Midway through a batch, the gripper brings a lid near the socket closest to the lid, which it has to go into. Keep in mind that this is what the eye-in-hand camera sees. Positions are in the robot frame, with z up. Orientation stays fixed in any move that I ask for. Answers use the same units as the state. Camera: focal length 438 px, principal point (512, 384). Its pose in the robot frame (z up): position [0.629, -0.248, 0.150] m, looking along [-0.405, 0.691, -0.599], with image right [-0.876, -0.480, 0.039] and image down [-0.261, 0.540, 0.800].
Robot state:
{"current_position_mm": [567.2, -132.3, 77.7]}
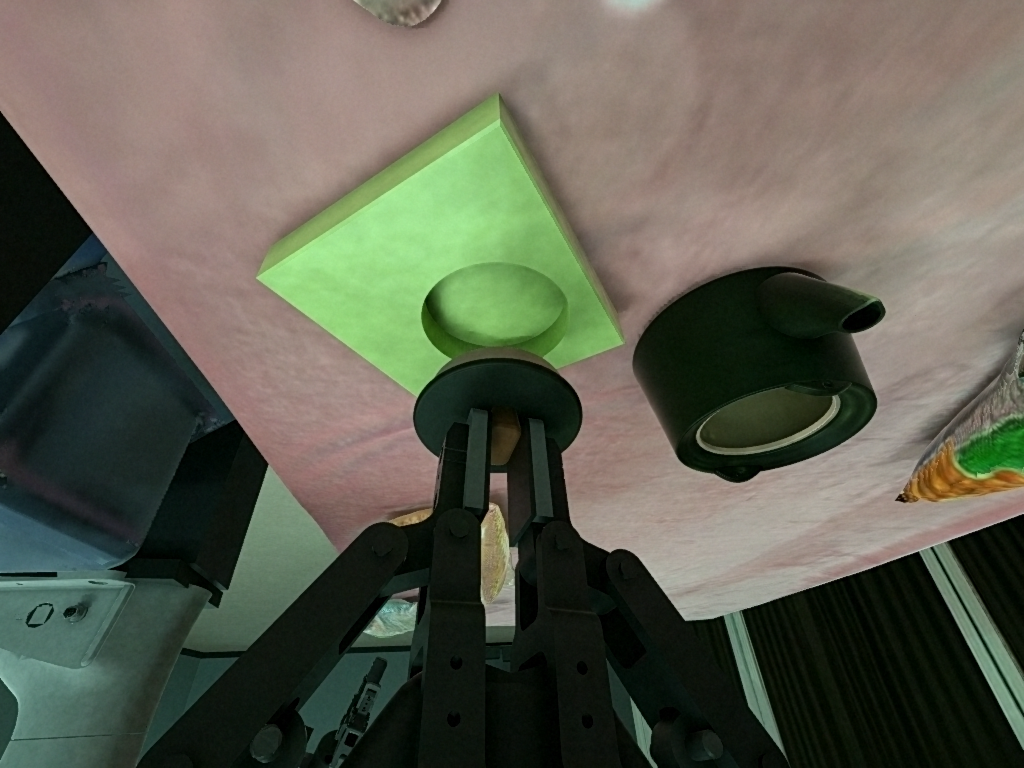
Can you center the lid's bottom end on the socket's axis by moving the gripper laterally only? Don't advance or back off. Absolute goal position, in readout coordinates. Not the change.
[569.5, -136.6, 77.7]
